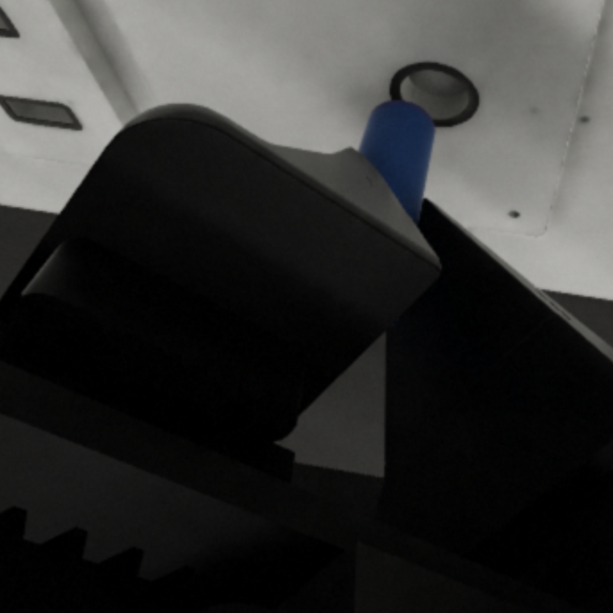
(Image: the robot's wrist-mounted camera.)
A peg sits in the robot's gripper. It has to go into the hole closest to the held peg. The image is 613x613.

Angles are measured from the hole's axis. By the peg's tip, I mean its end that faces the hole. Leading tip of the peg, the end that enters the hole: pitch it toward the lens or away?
Toward the lens
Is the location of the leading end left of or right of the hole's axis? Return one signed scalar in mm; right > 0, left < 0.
-5.5
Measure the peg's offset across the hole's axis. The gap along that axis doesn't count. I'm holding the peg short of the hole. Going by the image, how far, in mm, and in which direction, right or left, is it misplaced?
5.5 mm, left
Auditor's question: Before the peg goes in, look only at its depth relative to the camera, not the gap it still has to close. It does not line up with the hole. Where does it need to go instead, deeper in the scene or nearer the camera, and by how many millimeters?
Nearer the camera, 4.0 mm
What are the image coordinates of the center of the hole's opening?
(434, 96)
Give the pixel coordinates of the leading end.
(401, 126)
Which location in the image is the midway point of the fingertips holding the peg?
(386, 192)
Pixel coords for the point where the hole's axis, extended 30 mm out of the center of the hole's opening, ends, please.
(408, 197)
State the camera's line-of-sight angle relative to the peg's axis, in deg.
39
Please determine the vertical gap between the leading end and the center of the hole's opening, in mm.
8.4
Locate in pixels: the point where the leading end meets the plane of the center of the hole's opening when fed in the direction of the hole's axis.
(409, 101)
